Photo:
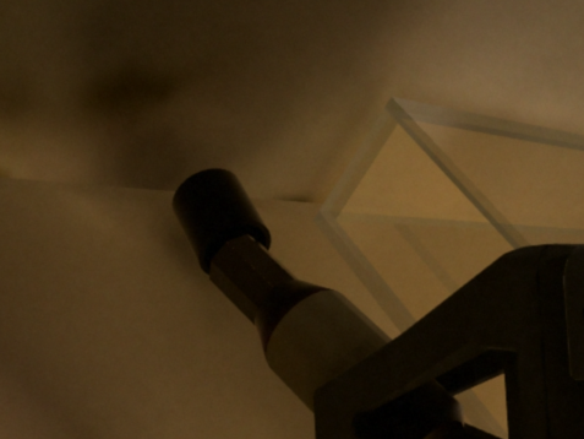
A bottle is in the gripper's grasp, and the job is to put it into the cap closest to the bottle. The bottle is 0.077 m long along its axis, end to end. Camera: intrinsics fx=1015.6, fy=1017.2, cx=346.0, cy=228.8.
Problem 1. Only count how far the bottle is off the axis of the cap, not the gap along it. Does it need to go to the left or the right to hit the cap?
right

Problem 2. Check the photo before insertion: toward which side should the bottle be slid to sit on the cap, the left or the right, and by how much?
The right, 1.6 mm

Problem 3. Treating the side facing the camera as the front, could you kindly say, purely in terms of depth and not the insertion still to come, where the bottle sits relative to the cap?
In front of it

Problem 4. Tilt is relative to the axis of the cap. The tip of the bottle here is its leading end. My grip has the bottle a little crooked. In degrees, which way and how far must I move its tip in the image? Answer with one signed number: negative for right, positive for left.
-13.7°
